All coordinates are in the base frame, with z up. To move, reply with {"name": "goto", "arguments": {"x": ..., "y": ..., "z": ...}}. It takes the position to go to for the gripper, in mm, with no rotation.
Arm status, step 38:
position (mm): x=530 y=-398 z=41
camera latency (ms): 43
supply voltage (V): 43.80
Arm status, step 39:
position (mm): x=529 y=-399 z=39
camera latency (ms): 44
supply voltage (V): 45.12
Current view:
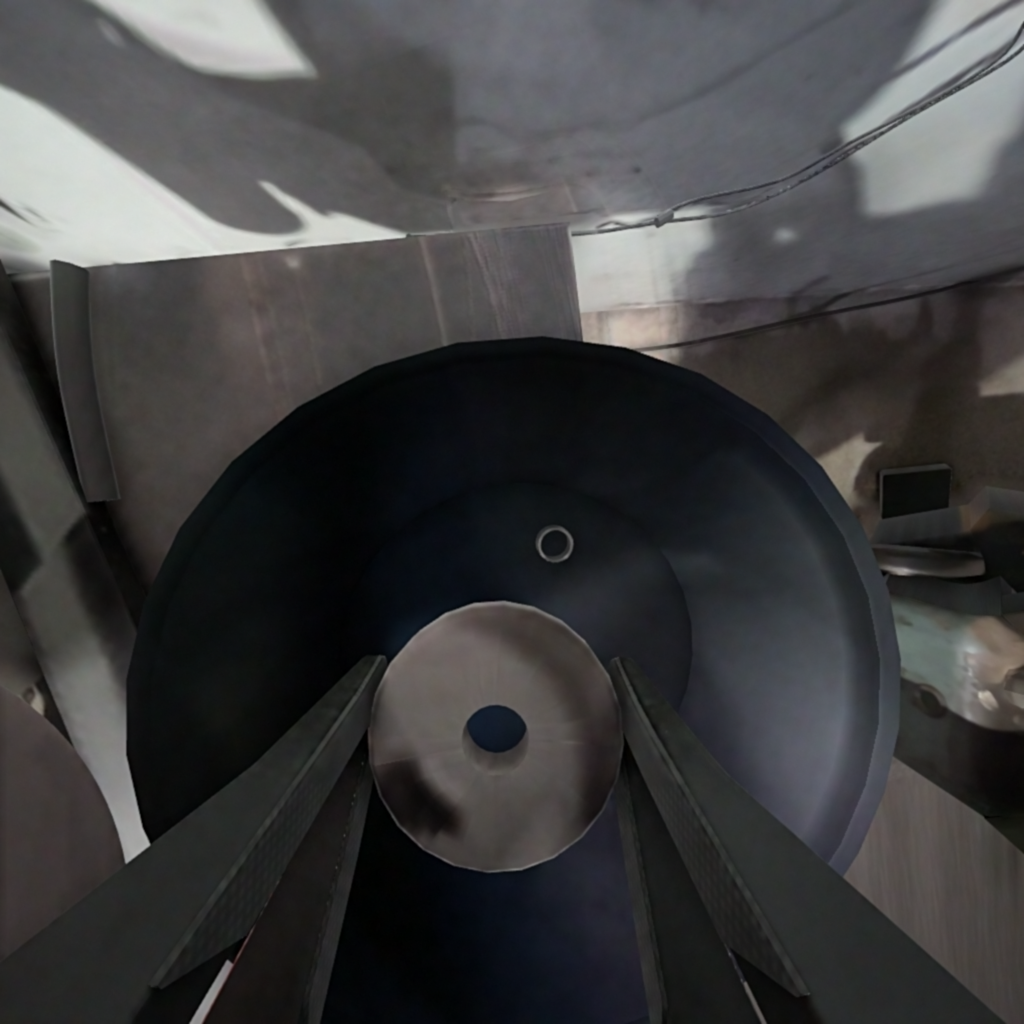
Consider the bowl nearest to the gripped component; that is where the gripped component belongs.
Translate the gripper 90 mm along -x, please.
{"name": "goto", "arguments": {"x": 439, "y": -399, "z": 39}}
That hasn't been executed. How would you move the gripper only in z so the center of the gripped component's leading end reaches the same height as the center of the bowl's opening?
{"name": "goto", "arguments": {"x": 529, "y": -399, "z": 32}}
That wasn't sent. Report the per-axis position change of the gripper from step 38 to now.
x=-1 y=-1 z=-2
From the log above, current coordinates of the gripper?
x=529 y=-399 z=39
